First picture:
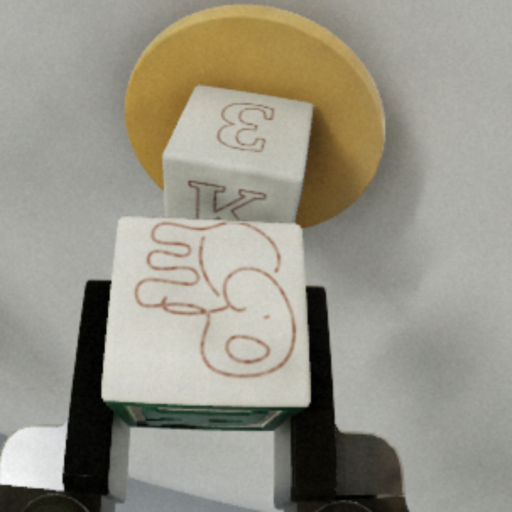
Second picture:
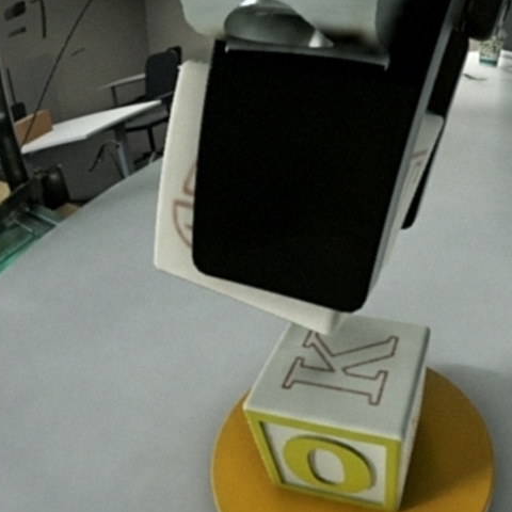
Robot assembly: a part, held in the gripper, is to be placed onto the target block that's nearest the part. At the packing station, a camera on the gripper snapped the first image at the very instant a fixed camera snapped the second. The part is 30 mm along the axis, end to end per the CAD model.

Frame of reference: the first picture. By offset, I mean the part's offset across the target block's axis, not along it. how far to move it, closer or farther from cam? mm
farther, 9.7 mm

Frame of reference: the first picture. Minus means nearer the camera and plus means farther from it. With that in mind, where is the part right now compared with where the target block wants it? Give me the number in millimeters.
-9.7 mm

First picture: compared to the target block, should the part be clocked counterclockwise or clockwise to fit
counterclockwise

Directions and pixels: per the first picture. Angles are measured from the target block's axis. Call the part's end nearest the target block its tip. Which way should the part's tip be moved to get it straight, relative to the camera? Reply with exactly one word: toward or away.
away

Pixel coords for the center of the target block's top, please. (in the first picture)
(227, 217)

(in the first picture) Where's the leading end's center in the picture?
(206, 256)

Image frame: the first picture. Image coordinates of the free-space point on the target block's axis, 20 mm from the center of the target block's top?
(207, 286)

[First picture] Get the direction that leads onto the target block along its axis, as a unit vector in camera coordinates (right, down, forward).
[0.24, -0.72, 0.65]

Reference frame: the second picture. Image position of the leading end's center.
(280, 265)

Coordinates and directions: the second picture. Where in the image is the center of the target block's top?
(342, 361)

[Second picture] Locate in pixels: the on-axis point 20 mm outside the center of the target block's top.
(337, 273)

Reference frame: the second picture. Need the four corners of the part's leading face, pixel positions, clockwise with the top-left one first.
(150, 270), (249, 217), (386, 267), (331, 343)

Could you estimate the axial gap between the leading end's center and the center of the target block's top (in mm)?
20.5 mm

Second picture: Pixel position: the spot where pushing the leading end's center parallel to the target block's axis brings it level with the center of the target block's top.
(294, 354)

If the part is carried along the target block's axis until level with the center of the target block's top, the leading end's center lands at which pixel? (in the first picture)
(228, 184)
